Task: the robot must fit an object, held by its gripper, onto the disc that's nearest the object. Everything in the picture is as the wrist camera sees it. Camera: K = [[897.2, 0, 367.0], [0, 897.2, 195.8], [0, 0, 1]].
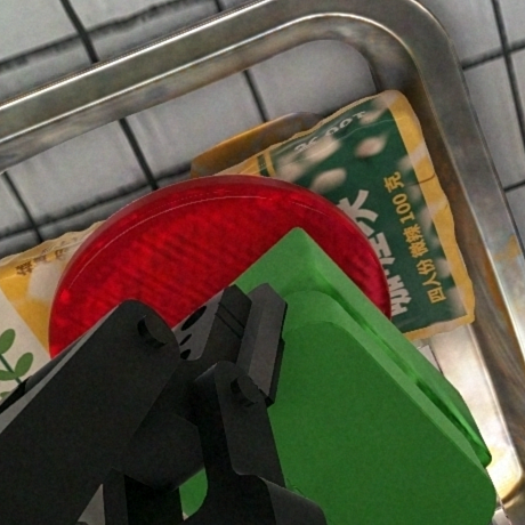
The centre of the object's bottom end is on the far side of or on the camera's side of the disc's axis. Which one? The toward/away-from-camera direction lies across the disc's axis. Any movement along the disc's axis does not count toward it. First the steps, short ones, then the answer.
Leading end at [290, 394], disc at [225, 341]
Gap along the axis ≈ 35.3 mm
Pushed straight on, it lands at [273, 315]
Its miss has a component of 17.3 px towards the camera
Scale that way ≈ 2.85 px/mm
Offset = 17.3 / 2.85 = 6.1 mm
So: Camera's side

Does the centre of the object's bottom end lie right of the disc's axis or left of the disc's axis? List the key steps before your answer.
Leading end at [290, 394], disc at [225, 341]
Gap along the axis ≈ 35.3 mm
Pushed straight on, it lands at [273, 315]
Its miss has a component of 51.4 px right
Scale that way ≈ 3.52 px/mm
Offset = 51.4 / 3.52 = 14.6 mm
So: Right

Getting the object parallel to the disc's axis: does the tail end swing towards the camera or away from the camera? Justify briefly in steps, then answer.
Leading end at [290, 394]
30 mm back along its center line: [301, 451]
If it were straight, that would be at [308, 480]
The difference has a component of 26.1 px towards the camera
At about 3.34 px/mm, that's 26.1 / 3.34 = 7.8 mm
Its tail end leans asin(7.8 / 30) = 15° that way, so its leading end points away from the camera
So: Away
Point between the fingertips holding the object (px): [345, 430]
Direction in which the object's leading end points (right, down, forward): [-0.17, -0.21, 0.96]
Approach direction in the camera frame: [-0.21, -0.45, 0.87]
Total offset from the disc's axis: 15.8 mm
